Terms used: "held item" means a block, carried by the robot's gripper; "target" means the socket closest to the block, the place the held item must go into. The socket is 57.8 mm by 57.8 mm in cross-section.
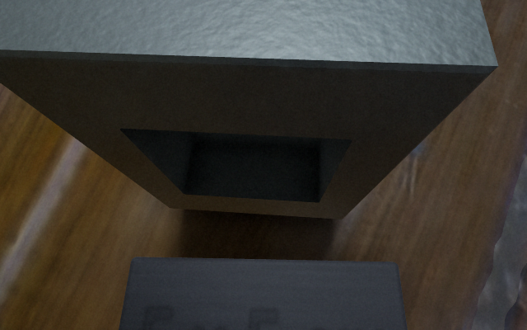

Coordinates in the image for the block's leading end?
(265,266)
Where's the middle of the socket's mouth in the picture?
(244,174)
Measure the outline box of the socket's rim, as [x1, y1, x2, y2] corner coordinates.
[118, 128, 352, 202]
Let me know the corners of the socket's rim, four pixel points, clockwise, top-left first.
(118,128), (352,139), (319,202), (184,194)
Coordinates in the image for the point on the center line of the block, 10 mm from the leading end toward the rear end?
(264,305)
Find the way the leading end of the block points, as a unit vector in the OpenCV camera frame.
[0.02, -0.93, 0.38]
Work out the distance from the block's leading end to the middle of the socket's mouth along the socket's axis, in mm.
28.7
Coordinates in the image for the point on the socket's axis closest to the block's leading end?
(234,265)
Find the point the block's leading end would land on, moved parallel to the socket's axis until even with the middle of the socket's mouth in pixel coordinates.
(271,171)
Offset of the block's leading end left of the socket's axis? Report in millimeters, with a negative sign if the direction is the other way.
-8.9
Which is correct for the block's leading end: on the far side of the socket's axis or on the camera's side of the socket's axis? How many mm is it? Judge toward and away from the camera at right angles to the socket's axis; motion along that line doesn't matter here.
5.3 mm to the camera's side
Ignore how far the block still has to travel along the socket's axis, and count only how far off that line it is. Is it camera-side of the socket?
Yes.
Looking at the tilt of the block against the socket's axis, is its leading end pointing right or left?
Left
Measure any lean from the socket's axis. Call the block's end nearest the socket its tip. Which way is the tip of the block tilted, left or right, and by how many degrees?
Left, 3 degrees
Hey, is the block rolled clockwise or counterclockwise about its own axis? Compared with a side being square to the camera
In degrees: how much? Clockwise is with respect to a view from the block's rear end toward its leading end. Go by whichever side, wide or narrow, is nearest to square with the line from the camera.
1° counterclockwise
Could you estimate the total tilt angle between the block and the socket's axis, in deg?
3
